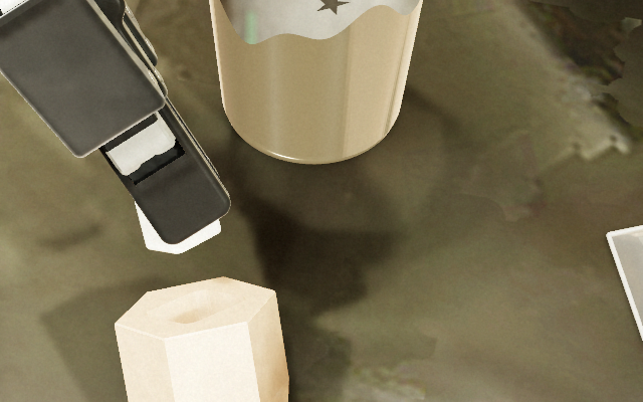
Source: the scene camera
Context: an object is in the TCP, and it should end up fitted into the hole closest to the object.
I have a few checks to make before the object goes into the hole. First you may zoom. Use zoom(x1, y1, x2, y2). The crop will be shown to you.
zoom(130, 170, 300, 340)
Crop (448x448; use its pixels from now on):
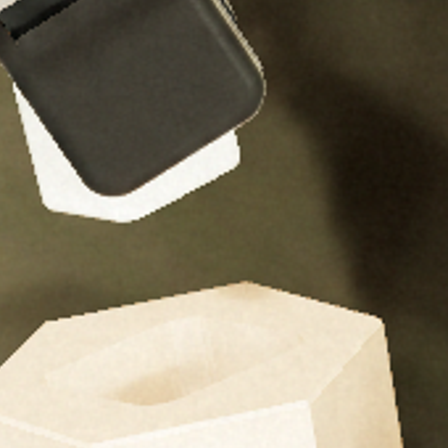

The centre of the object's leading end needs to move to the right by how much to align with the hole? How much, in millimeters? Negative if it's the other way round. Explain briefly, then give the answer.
Leading end at [143, 186], hole at [171, 360]
Gap along the axis ≈ 20.0 mm
Pushed straight in, it lands at [173, 360]
Its miss has a component of 1.0 px to the right
Scale that way ≈ 9.26 px/mm
Offset = 1.0 / 9.26 = 0.1 mm
So: -0.1

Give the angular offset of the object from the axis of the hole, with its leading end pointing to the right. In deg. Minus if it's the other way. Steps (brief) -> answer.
Leading end at [143, 186]
10 mm back along its center line: [122, 101]
If it were straight, that would be at [128, 98]
The difference has a component of 6.9 px to the left
At about 9.42 px/mm, that's 6.9 / 9.42 = 0.7 mm
Its rear end leans asin(0.7 / 10) = 4° that way, so its leading end points to the right
So: 4

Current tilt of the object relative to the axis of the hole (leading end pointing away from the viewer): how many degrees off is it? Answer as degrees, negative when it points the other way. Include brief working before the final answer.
Leading end at [143, 186]
10 mm back along its center line: [122, 101]
If it were straight, that would be at [128, 98]
The difference has a component of 1.8 px toward the viewer
At about 2.82 px/mm, that's 1.8 / 2.82 = 0.6 mm
Its rear end leans asin(0.6 / 10) = 3° that way, so its leading end points away from the viewer
So: 3
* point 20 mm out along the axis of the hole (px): [142, 186]
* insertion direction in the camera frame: [0.14, 0.94, 0.31]
